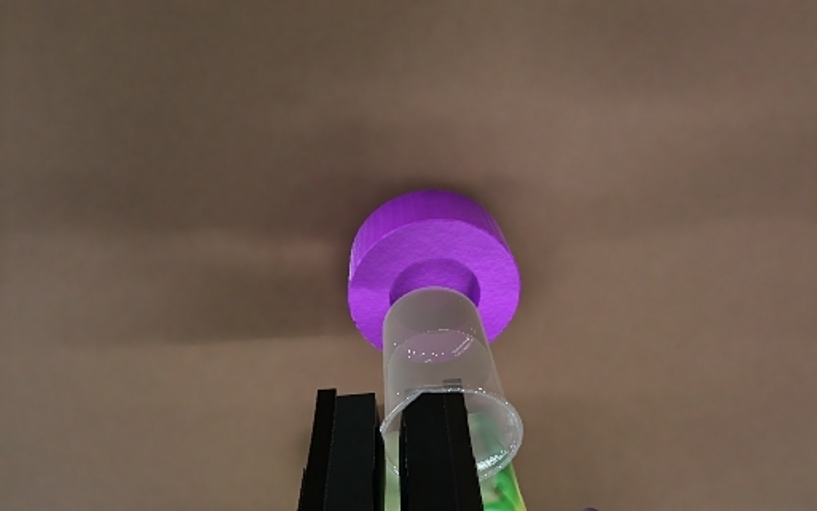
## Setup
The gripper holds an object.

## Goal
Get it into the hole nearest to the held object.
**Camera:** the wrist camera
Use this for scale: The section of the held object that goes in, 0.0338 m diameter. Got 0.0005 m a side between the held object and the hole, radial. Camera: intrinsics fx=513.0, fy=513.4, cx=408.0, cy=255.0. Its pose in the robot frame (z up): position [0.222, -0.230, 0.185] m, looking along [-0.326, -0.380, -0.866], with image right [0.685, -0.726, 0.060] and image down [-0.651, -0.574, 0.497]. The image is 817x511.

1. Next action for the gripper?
Shift the object 3 mm to the right and 2 mm further from the camera. Then guide it straight in.
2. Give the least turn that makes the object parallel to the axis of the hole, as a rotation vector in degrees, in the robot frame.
[0, 0, 0]
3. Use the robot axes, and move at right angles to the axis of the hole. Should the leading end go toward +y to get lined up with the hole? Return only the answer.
No
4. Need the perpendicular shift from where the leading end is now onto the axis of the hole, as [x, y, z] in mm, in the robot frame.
[0.9, -3.7, 0.0]
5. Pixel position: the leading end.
(431, 322)
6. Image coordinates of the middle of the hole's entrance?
(435, 297)
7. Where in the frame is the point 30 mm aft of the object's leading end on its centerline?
(441, 385)
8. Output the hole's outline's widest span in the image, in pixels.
92 px
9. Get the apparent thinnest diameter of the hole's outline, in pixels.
75 px
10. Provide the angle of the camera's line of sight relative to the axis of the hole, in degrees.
35°
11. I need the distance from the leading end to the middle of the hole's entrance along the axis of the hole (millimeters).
18 mm
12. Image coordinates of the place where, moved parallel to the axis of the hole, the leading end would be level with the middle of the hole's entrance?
(426, 293)
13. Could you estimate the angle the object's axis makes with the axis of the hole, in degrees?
0°
